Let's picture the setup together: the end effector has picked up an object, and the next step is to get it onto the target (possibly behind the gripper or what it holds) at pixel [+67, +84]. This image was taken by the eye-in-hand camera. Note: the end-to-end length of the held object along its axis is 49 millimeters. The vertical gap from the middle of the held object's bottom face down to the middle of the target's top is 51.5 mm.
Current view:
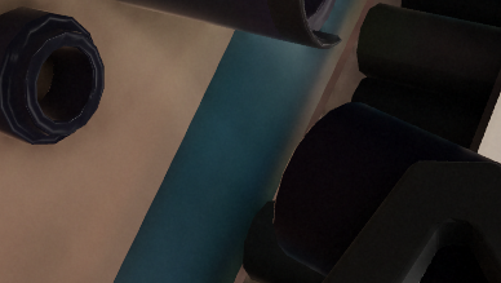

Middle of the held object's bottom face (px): (327, 180)
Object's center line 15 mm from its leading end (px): (395, 213)
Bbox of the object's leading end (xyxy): [271, 101, 375, 256]
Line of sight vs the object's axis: 61 deg
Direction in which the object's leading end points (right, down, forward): [-0.83, -0.41, 0.38]
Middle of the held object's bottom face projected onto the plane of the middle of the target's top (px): (99, 115)
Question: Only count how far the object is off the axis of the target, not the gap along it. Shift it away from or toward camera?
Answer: Toward
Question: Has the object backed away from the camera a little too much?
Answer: Yes
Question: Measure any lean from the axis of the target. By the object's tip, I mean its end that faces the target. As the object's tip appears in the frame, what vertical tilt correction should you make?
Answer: Tip tilted down
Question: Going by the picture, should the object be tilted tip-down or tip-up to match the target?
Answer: tip-down
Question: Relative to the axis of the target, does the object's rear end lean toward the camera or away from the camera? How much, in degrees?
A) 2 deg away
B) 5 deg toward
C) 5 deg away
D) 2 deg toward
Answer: B
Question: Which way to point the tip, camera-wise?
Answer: Toward the camera.
